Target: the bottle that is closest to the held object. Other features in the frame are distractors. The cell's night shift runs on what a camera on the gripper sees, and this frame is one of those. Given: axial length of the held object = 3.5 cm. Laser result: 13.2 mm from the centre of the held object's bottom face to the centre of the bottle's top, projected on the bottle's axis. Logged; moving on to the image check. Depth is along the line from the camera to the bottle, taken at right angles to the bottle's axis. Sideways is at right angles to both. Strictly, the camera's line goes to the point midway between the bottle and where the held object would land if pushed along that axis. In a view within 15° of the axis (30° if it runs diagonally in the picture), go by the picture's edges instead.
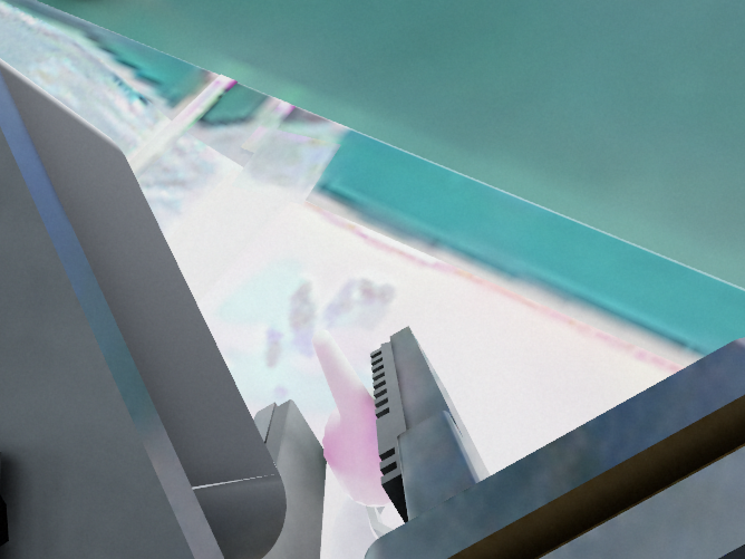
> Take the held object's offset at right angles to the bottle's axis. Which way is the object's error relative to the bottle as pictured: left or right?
Right
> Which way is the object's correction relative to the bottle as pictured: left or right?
Left
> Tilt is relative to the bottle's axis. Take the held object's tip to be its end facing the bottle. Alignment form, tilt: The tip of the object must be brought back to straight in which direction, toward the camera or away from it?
The tip must be brought back 7° away from the camera.
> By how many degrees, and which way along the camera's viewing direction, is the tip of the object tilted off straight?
7° toward the camera
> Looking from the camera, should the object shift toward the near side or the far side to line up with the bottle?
Near side
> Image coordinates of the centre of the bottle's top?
(399, 503)
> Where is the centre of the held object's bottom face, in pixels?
(384, 463)
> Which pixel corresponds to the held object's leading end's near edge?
(404, 502)
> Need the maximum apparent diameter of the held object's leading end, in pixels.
100
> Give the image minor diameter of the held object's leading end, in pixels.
84
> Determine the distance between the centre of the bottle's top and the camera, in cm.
16.4 cm
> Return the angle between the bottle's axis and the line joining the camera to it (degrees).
24
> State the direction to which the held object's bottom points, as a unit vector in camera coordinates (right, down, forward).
[0.28, 0.65, 0.70]
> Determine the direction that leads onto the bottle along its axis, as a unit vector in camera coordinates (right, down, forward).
[0.22, 0.58, 0.78]
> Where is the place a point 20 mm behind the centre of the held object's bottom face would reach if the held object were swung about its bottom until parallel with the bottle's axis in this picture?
(356, 407)
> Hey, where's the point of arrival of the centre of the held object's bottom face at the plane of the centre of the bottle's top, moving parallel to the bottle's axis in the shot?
(400, 493)
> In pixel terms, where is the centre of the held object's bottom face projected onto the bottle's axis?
(384, 473)
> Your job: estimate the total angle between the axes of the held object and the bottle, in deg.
7
